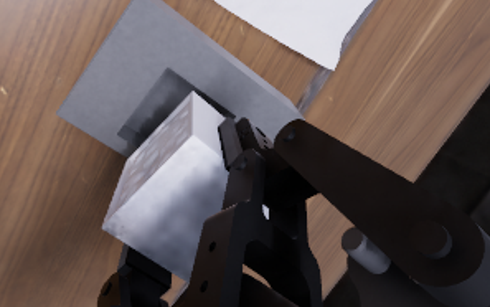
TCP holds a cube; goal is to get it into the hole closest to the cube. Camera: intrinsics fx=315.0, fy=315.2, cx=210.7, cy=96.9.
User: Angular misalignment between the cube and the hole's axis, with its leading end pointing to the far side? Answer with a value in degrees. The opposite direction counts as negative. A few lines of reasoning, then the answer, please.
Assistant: Leading end at (194, 155)
50 mm back along its center line: (195, 219)
If it were straight, that would be at (194, 221)
The difference has a component of 1.8 px to the near side
At about 2.04 px/mm, that's 1.8 / 2.04 = 0.9 mm
Its rear end leans asin(0.9 / 50) = 1° that way, so its leading end points to the far side
Final answer: 1

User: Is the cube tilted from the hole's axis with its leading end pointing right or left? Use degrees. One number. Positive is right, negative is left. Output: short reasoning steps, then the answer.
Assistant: Leading end at (194, 155)
50 mm back along its center line: (195, 219)
If it were straight, that would be at (194, 221)
The difference has a component of 1.1 px right
At about 2.53 px/mm, that's 1.1 / 2.53 = 0.4 mm
Its rear end leans asin(0.4 / 50) = 0° that way
Final answer: 0

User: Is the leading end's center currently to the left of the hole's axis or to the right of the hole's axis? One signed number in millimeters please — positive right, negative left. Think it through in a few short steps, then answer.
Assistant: Leading end at (194, 155), hole at (176, 125)
Gap along the axis ≈ 30.9 mm
Pushed straight in, it lands at (194, 129)
Its miss has a component of 18.9 px right
Scale that way ≈ 1.58 px/mm
Offset = 18.9 / 1.58 = 12.0 mm
Final answer: 12.0

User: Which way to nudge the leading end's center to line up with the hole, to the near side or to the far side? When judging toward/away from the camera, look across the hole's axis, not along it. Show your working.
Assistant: Leading end at (194, 155), hole at (176, 125)
Gap along the axis ≈ 30.9 mm
Pushed straight in, it lands at (194, 129)
Its miss has a component of 3.3 px to the far side
Scale that way ≈ 1.43 px/mm
Offset = 3.3 / 1.43 = 2.3 mm
Final answer: Near side

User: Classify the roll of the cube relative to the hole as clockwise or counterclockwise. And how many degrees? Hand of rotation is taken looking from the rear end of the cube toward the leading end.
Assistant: 5° clockwise
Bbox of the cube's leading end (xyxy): [125, 90, 262, 211]
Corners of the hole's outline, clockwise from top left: (167, 66), (236, 116), (184, 176), (116, 134)
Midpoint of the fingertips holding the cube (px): (194, 179)
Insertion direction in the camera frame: [-0.05, -0.35, 0.94]
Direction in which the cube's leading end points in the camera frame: [-0.06, -0.33, 0.94]
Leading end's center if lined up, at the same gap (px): (173, 150)
